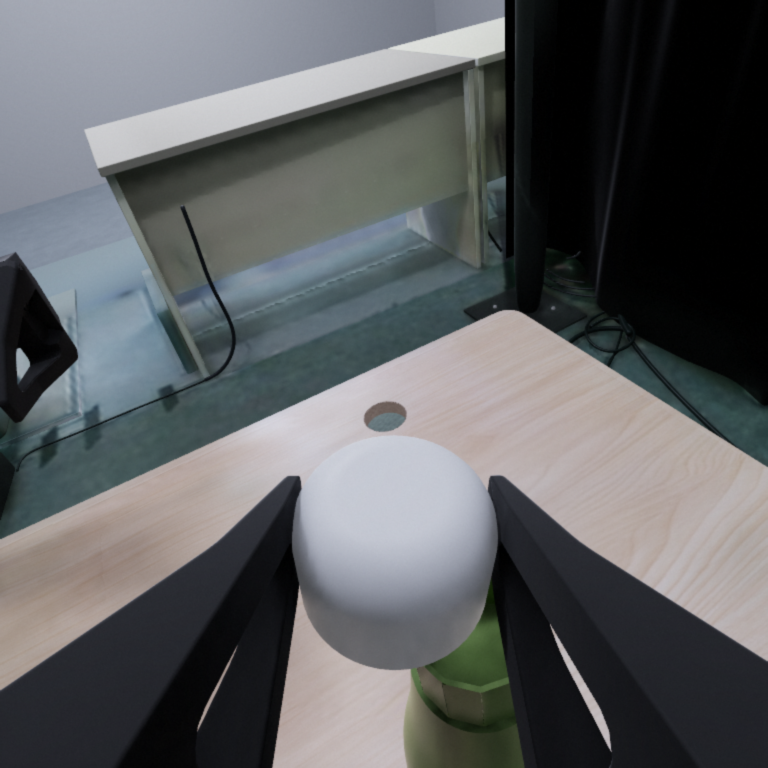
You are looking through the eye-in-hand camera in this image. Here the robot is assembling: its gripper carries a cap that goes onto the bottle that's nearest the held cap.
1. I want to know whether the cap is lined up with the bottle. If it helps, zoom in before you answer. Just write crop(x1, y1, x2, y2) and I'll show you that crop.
crop(210, 318, 660, 768)
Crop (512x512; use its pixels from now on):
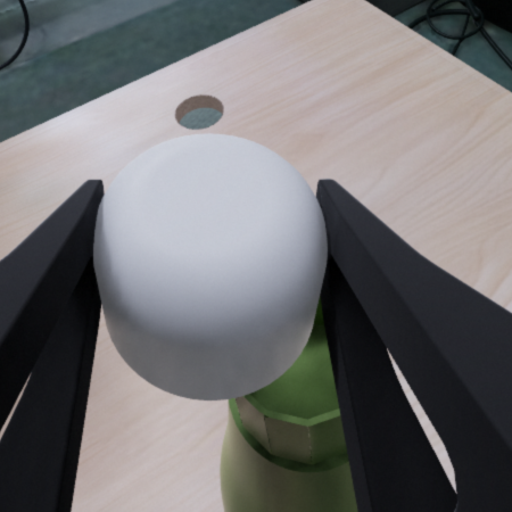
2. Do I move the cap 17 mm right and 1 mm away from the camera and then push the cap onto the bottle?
No. Tilt the cap's top 9 deg left, pivoting on its bottom. Then make that move, and guide it straight on.
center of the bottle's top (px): [298, 340]
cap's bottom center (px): [209, 290]
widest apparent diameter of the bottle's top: 161 px
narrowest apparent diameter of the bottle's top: 149 px
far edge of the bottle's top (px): [282, 270]
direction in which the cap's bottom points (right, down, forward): [0.00, 0.77, 0.64]
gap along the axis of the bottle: 31 mm
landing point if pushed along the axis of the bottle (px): [227, 358]
